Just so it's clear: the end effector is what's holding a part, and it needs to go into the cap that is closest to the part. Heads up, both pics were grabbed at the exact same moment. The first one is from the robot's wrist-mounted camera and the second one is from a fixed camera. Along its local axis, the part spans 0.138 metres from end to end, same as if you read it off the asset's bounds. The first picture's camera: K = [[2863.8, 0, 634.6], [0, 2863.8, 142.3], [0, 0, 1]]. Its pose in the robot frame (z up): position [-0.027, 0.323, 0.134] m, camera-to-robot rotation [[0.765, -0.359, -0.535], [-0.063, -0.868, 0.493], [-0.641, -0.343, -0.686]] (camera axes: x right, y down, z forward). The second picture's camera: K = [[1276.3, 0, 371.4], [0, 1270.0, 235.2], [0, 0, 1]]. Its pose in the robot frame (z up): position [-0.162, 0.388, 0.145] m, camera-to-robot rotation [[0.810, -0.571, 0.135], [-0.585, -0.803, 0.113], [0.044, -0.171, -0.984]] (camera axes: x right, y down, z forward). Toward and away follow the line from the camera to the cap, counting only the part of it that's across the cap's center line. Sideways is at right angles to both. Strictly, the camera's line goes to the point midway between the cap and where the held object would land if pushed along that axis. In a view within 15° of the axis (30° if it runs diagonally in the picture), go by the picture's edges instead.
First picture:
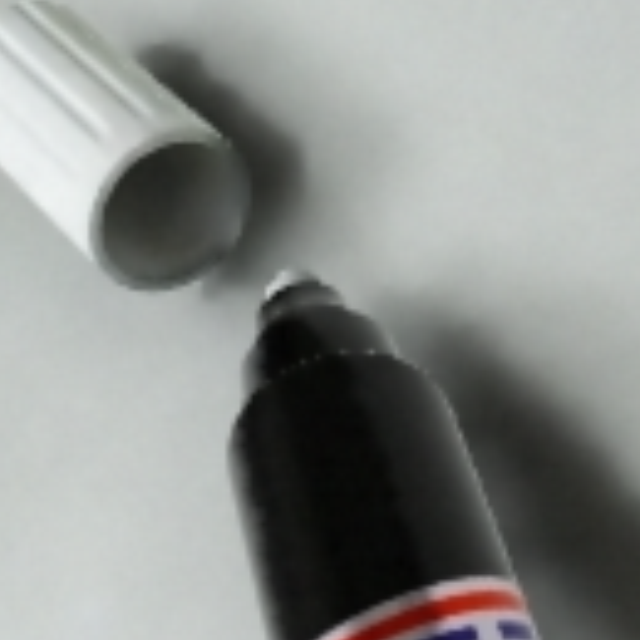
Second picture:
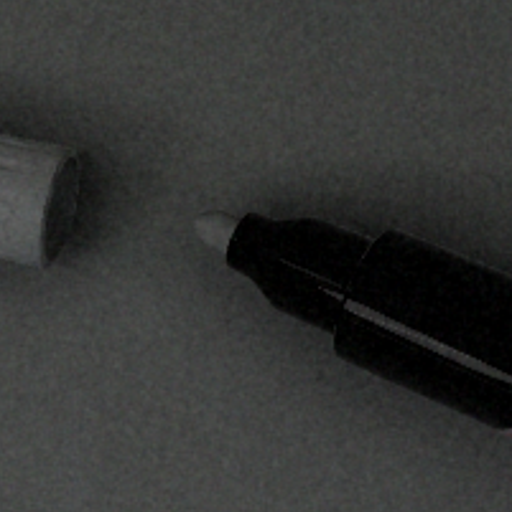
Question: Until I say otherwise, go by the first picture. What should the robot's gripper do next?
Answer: Tilt the part's rear end 16.0° up in the image and 10.5° away from the camera, pivoting on its leading end. Move the part 2 mm down in the image. Then slide it straight in.
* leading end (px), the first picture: [289, 277]
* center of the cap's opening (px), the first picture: [172, 213]
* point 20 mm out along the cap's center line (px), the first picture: [301, 333]
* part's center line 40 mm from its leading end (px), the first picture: [397, 627]
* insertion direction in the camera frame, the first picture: [-0.56, -0.40, 0.72]
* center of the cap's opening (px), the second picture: [61, 209]
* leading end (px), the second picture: [194, 220]
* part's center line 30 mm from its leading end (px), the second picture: [443, 325]
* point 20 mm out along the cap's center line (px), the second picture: [242, 247]
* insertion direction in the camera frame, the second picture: [-0.98, -0.21, -0.01]
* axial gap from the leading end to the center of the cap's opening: 14 mm
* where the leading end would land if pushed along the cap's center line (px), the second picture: [68, 193]
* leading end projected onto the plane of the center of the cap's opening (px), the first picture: [199, 195]
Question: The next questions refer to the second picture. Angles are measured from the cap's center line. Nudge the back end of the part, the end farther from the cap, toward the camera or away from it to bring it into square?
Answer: Away from it
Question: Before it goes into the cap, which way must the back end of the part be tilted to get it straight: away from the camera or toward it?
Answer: The back end must be tilted 16.1° away from the camera.
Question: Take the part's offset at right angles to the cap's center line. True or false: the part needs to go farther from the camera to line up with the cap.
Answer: False
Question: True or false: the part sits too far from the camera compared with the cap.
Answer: True
